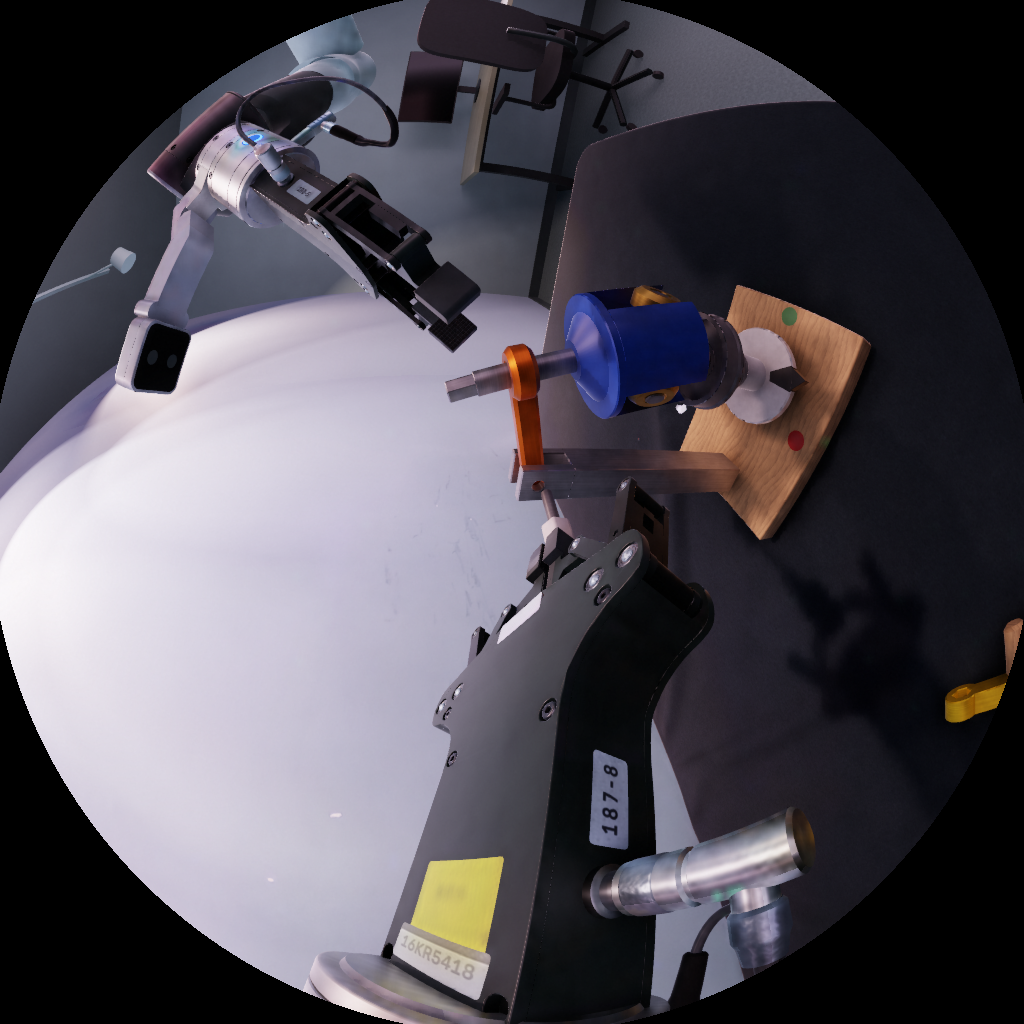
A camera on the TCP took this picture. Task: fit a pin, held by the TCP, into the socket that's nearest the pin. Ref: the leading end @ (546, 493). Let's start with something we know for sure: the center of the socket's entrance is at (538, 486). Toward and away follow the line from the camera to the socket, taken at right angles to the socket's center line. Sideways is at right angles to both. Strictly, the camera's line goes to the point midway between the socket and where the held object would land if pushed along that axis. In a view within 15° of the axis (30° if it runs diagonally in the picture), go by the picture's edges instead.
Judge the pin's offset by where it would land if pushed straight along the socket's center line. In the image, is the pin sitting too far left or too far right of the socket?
Right
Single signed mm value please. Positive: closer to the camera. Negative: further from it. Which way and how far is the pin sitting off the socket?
-3.1
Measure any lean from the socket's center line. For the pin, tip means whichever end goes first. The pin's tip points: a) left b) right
b
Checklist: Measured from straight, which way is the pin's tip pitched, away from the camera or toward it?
The tip is pitched 8° away from the camera.
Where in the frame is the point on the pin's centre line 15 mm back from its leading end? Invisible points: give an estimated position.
(551, 510)
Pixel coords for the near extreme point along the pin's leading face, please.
(544, 488)
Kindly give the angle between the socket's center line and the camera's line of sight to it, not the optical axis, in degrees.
42
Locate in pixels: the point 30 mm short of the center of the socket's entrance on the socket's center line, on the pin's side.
(556, 525)
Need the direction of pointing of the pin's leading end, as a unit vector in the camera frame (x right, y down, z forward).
[-0.09, -0.60, 0.79]
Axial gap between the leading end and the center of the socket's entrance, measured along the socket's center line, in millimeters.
4.2 mm
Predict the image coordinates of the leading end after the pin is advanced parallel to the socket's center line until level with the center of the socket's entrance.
(543, 488)
